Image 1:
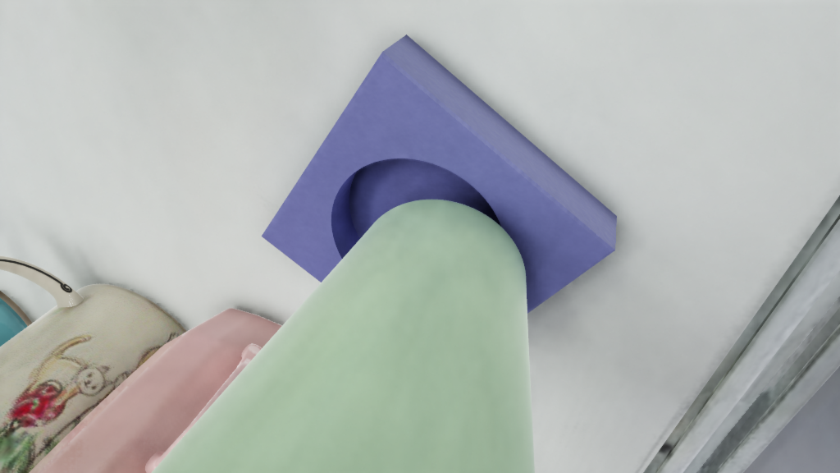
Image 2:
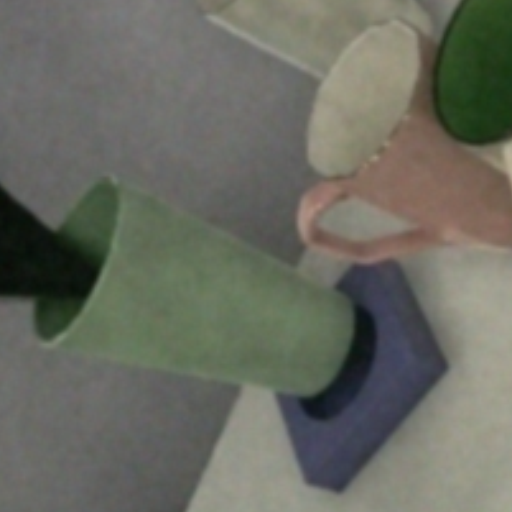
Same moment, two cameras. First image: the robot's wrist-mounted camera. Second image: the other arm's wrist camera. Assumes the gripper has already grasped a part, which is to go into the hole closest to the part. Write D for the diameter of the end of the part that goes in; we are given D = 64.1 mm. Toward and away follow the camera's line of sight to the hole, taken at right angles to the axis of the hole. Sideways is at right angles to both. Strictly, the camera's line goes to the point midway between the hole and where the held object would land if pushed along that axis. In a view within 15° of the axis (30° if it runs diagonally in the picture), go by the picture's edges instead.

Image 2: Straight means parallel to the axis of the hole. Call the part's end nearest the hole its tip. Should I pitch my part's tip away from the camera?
Yes.
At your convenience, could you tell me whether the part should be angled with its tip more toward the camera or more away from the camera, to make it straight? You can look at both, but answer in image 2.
Away
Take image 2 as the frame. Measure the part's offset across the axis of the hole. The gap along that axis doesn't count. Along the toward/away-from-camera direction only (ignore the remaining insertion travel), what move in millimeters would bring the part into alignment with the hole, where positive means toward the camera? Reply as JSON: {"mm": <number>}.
{"mm": 12}
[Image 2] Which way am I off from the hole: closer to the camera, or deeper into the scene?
Deeper into the scene.
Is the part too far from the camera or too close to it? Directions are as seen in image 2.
Too far from the camera, by 12 mm.
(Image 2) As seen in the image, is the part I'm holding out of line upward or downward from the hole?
upward
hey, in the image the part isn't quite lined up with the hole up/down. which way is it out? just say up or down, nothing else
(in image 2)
up
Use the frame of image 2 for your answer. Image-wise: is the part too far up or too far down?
Too far up
